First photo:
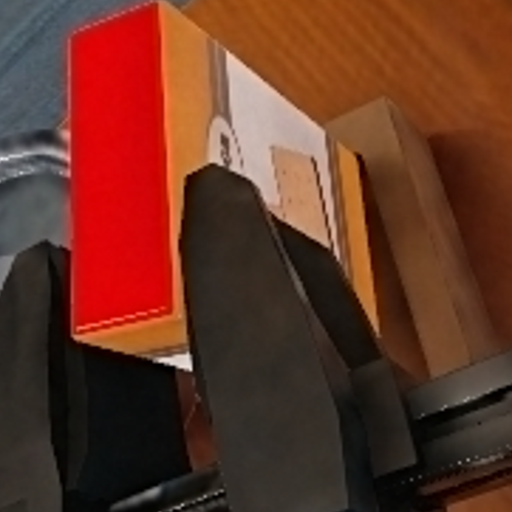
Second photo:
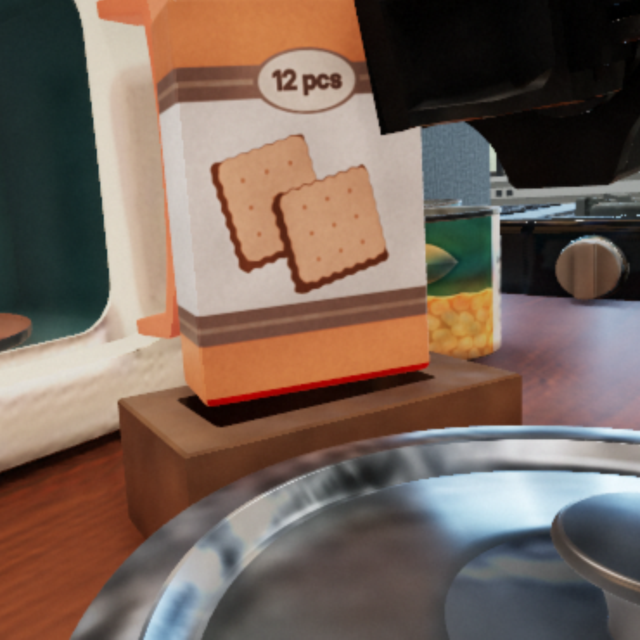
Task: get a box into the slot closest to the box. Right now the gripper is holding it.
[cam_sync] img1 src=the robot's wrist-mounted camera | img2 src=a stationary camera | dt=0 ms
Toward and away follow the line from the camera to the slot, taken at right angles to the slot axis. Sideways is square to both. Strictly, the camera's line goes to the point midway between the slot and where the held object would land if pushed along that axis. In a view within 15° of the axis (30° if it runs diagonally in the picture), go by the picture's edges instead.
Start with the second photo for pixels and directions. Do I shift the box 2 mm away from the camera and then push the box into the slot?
No. Roll the box 9.1 deg counterclockwise, as seen from its tail end. Then make that move, and push it straight in.
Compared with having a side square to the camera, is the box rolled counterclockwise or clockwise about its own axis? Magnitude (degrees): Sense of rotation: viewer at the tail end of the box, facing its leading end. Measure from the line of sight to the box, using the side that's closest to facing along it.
Counterclockwise, 22.3 deg
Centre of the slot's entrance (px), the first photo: [347, 281]
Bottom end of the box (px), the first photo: [332, 275]
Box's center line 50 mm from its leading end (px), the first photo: [203, 207]
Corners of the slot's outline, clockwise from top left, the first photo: [272, 189], [360, 150], [434, 387], [333, 420]
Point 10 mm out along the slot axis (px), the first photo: [327, 271]
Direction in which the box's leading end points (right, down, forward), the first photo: [0.49, 0.27, 0.83]
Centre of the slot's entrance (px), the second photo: [307, 388]
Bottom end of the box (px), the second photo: [306, 378]
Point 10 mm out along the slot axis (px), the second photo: [305, 341]
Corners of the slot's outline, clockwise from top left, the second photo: [174, 399], [374, 358], [438, 377], [218, 428]
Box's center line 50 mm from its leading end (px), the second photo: [289, 129]
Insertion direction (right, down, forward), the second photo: [0.07, 0.99, 0.15]
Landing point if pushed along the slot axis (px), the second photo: [307, 391]
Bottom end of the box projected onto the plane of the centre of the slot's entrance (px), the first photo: [338, 278]
